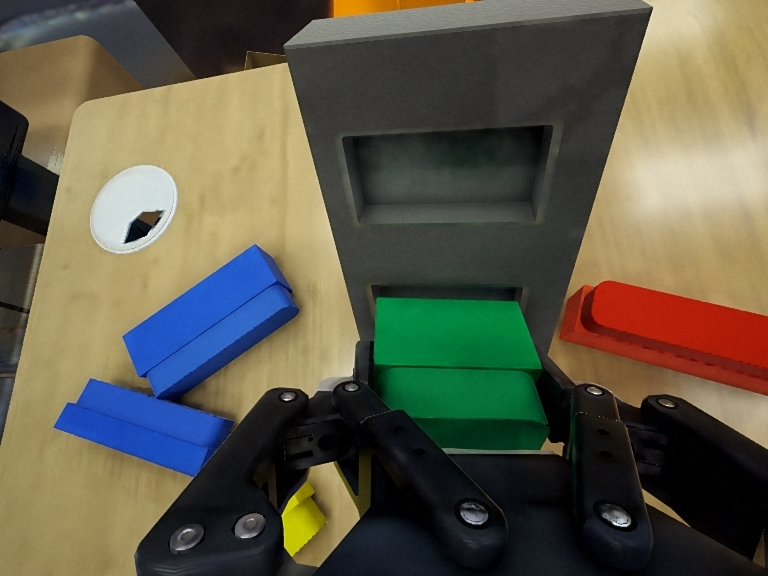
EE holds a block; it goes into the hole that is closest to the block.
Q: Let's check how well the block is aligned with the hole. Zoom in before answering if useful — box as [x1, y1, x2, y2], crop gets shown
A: [230, 180, 550, 500]
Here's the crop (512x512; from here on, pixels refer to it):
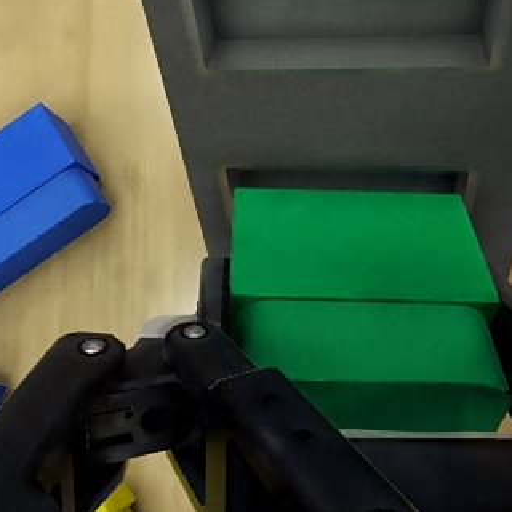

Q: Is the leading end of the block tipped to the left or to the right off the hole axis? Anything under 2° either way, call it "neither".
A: left

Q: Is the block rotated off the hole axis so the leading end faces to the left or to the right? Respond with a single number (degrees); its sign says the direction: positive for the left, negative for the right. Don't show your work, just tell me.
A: 7.5

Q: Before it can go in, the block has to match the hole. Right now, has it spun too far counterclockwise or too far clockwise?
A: clockwise

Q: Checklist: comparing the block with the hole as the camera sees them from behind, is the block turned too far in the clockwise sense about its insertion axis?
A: Yes

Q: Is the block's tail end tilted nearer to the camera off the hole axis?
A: yes

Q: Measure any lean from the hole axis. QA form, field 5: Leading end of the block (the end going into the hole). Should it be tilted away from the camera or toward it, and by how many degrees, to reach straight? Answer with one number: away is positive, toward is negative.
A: -5.8°

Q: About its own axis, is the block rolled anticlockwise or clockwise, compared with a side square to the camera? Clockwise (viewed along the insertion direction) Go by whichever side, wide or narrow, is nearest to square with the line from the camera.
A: clockwise

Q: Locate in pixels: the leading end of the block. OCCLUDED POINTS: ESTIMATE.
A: (341, 230)

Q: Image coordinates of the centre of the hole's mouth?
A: (343, 211)

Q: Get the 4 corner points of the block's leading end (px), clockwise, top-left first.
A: (234, 187), (461, 193), (436, 269), (233, 263)

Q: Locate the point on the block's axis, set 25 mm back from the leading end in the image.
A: (350, 297)

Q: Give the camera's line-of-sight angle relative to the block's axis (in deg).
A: 45.0

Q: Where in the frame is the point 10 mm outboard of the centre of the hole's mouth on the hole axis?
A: (342, 237)

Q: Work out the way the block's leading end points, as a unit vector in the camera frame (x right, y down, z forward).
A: [0.02, -0.63, 0.77]

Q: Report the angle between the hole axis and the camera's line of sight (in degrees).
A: 48.6

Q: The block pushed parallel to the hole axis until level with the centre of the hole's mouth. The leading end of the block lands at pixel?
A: (341, 212)

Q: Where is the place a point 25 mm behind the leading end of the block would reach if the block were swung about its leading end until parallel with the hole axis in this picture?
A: (337, 303)

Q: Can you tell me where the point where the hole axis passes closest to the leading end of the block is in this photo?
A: (342, 229)
